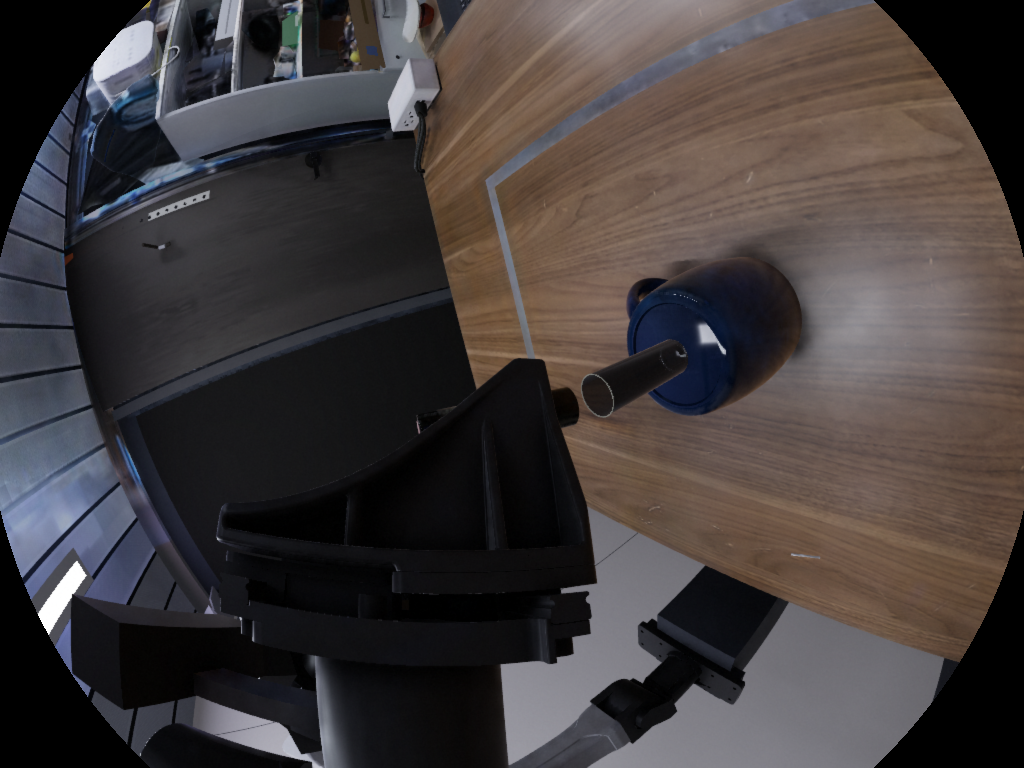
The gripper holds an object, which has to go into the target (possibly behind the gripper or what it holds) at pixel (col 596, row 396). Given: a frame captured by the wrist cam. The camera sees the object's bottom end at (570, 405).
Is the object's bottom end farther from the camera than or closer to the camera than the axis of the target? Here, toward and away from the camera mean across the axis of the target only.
farther
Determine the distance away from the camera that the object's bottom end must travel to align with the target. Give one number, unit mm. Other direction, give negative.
-6
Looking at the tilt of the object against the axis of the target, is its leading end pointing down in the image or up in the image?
down
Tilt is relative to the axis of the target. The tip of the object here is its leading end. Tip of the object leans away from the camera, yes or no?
No
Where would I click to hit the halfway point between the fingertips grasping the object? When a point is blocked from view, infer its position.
(522, 376)
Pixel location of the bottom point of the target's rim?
(606, 415)
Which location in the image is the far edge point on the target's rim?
(584, 401)
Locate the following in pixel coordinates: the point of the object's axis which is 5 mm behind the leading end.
(559, 408)
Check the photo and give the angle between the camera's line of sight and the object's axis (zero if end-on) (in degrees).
64°
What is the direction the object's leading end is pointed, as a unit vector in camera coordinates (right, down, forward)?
[0.93, -0.18, 0.31]
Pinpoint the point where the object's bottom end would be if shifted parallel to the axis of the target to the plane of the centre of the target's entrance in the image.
(586, 397)
